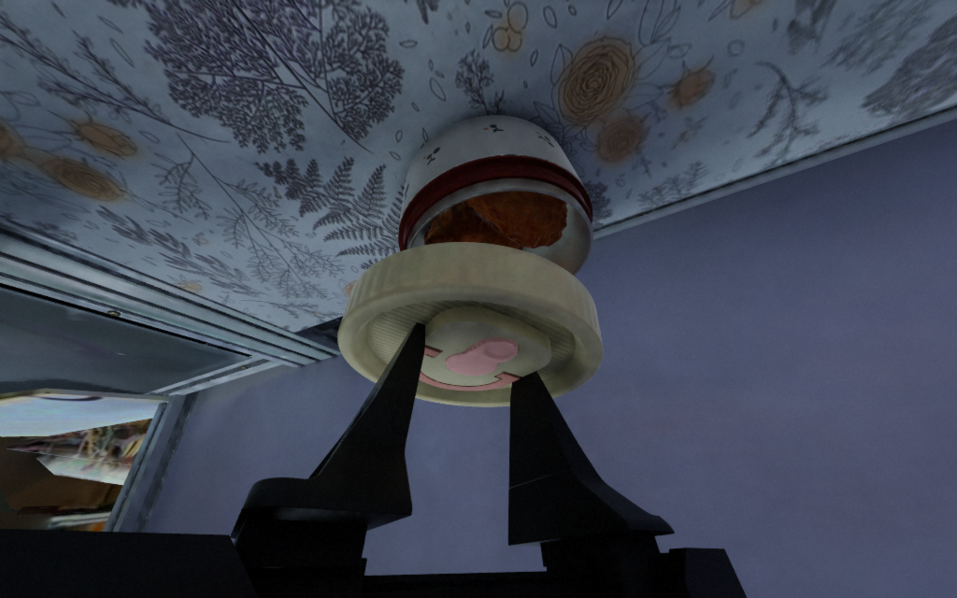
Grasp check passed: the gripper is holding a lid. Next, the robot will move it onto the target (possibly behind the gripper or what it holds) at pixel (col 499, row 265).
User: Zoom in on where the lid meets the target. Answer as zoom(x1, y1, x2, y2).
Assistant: zoom(80, 30, 640, 590)
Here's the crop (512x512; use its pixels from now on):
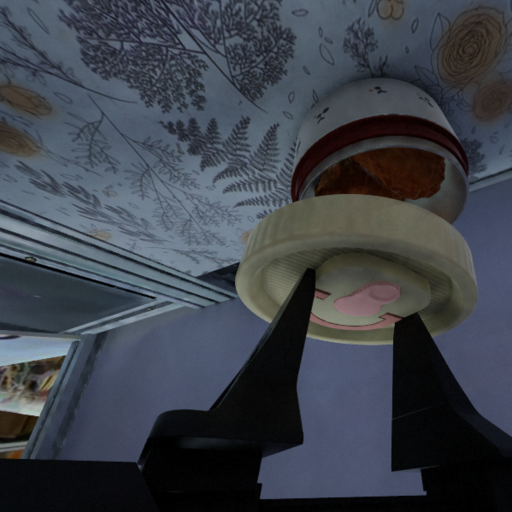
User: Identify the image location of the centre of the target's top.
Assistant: (383, 215)
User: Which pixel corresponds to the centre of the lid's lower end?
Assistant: (358, 274)
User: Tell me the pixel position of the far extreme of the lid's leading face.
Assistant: (367, 317)
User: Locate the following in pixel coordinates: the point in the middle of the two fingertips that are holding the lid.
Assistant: (356, 290)
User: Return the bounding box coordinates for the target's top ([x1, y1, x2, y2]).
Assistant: [297, 144, 469, 257]
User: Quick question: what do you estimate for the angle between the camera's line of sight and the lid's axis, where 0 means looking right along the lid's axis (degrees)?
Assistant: 59
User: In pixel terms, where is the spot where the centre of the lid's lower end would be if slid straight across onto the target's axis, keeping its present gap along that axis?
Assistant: (394, 274)
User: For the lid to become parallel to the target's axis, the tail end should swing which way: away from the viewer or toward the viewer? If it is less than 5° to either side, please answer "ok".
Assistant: Away
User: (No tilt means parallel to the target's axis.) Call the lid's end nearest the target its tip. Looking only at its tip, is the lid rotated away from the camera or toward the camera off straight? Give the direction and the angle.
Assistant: Away from the camera, 6°
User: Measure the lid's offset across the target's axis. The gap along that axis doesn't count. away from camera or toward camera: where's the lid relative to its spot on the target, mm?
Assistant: toward camera, 6.7 mm
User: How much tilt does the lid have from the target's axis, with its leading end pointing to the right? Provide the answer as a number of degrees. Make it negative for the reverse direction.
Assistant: 9
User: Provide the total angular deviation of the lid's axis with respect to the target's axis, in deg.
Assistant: 11
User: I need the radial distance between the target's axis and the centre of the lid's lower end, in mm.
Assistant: 21.1
